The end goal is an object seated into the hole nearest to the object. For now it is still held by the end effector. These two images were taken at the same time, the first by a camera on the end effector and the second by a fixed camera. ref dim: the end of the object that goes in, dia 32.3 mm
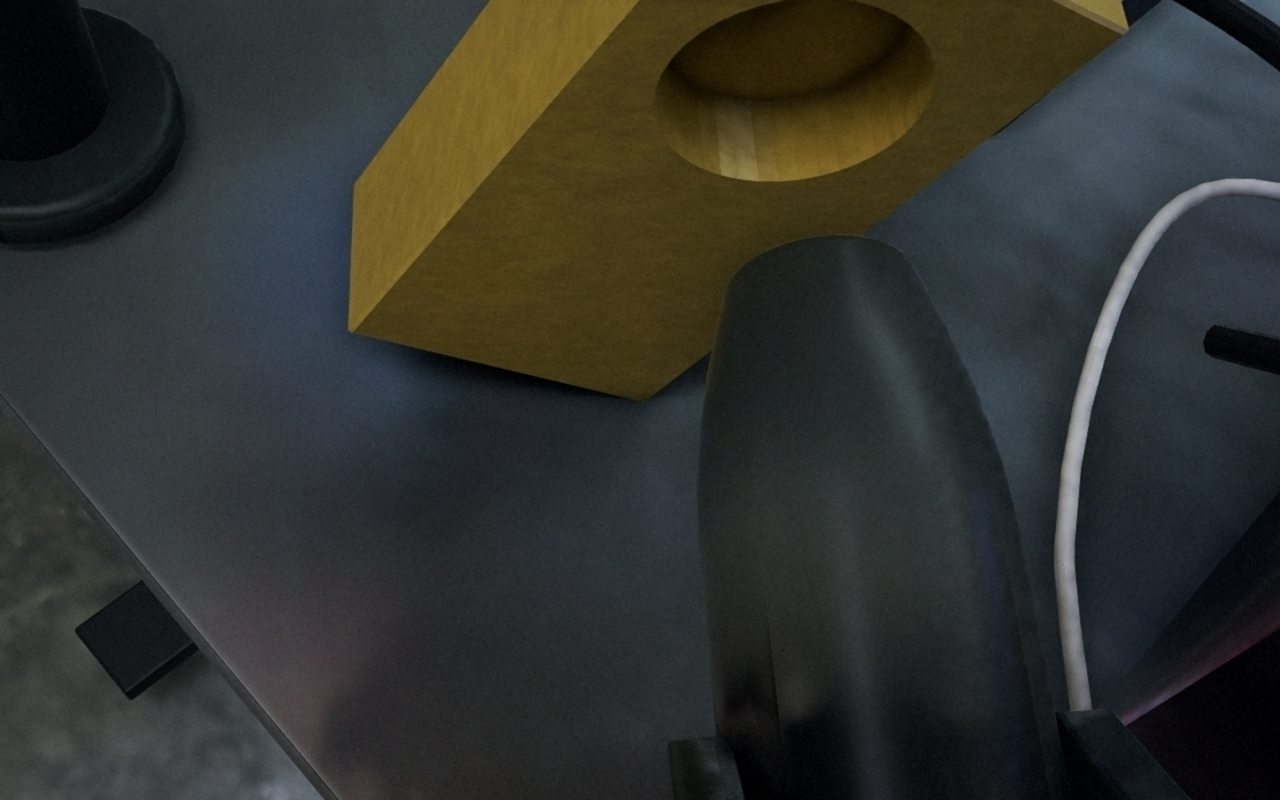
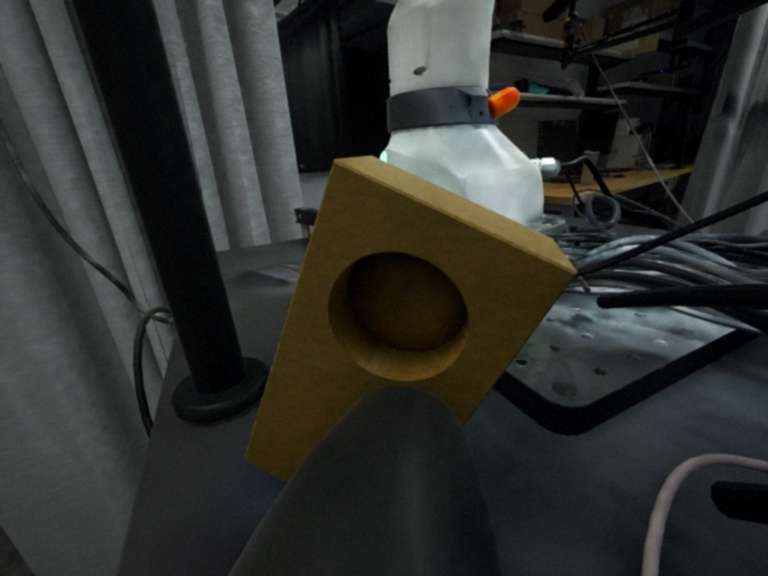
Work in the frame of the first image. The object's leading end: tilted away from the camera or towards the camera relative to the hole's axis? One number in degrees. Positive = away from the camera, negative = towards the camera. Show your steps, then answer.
Leading end at [817, 275]
50 mm back along its center line: [870, 644]
If it were straight, that would be at [866, 637]
The difference has a component of 8.2 px away from the camera
At about 2.46 px/mm, that's 8.2 / 2.46 = 3.3 mm
Its rear end leans asin(3.3 / 50) = 4° that way, so its leading end points towards the camera
So: -4
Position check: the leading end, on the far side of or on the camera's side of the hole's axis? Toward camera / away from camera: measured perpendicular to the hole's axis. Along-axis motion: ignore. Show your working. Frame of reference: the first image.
The first image: leading end at [817, 275], hole at [793, 97]
The second image: leading end at [407, 425], hole at [394, 321]
Let g be the gap along the axis, d the offset away from the first image's camera, and s the offset to the right in the first image
s ≈ -0.1 mm
In the first image it looks 23.5 mm out along the axis: 0.78 g + 0.62 d = 23.5
In the second image it looks 12.8 mm across the axis (right is positive): 0.69 d + 0.73 s = 12.8
Solving: g = 15.3 mm, d = 18.7 mm
So: Far side
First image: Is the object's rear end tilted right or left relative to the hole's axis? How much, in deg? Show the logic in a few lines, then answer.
Leading end at [817, 275]
50 mm back along its center line: [870, 644]
If it were straight, that would be at [866, 637]
The difference has a component of 3.7 px right
At about 8.53 px/mm, that's 3.7 / 8.53 = 0.4 mm
Its rear end leans asin(0.4 / 50) = 0° that way
So: 0 degrees
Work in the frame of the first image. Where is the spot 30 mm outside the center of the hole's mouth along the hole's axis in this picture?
[821, 301]
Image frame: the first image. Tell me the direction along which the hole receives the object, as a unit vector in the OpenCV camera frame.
[-0.06, -0.89, 0.45]
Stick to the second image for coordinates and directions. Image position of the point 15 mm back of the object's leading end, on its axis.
[393, 489]
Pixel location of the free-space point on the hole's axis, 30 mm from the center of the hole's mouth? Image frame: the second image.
[353, 403]
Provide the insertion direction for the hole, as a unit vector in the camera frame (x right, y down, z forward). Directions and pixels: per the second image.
[0.26, -0.37, 0.89]
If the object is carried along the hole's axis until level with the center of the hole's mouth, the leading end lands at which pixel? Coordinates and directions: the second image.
[418, 383]
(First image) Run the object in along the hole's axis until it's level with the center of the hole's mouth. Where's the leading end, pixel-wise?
[804, 183]
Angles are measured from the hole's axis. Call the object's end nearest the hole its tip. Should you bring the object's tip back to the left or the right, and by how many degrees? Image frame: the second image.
The right, 3°
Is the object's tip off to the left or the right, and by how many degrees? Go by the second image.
The left, 3°
